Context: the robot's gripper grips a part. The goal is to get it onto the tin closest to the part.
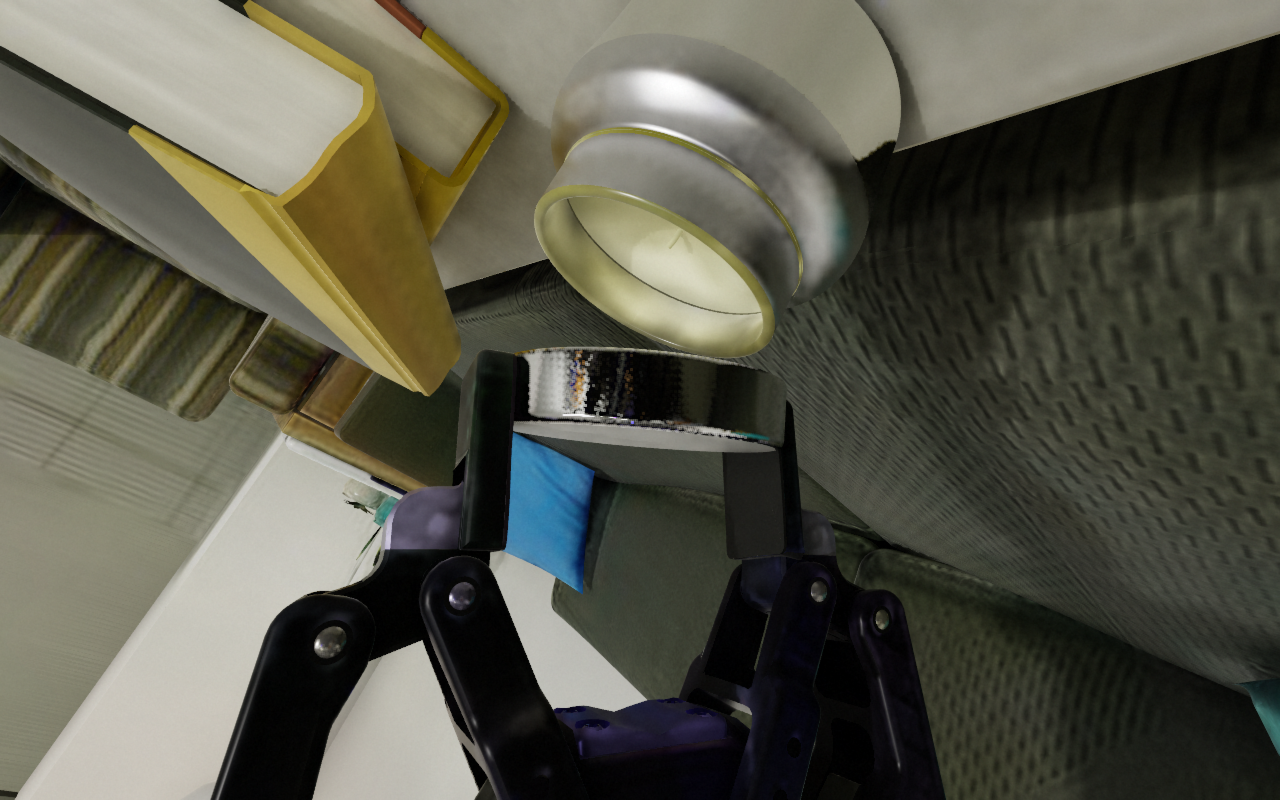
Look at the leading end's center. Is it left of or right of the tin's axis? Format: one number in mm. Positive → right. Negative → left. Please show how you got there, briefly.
Leading end at (643, 379), tin at (648, 287)
Gap along the axis ≈ 19.4 mm
Pushed straight on, it lands at (680, 310)
Its miss has a component of 39.1 px right
Scale that way ≈ 4.28 px/mm
Offset = 39.1 / 4.28 = 9.1 mm
Final answer: 9.1
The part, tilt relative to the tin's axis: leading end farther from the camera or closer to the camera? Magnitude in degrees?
Closer, 5°
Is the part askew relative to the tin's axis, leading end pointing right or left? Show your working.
Leading end at (643, 379)
10 mm back along its center line: (639, 423)
If it were straight, that would be at (622, 417)
The difference has a component of 17.5 px right
At about 4.44 px/mm, that's 17.5 / 4.44 = 3.9 mm
Its tail end leans asin(3.9 / 10) = 23° that way, so its leading end points left
Final answer: Left
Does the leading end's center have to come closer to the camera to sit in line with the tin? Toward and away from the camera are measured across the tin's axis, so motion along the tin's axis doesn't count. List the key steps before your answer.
Leading end at (643, 379), tin at (648, 287)
Gap along the axis ≈ 19.4 mm
Pushed straight on, it lands at (680, 310)
Its miss has a component of 5.2 px farther from the camera
Scale that way ≈ 1.82 px/mm
Offset = 5.2 / 1.82 = 2.9 mm
Final answer: Yes
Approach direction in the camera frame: [0.45, -0.85, 0.26]
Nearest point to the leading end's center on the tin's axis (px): (609, 357)
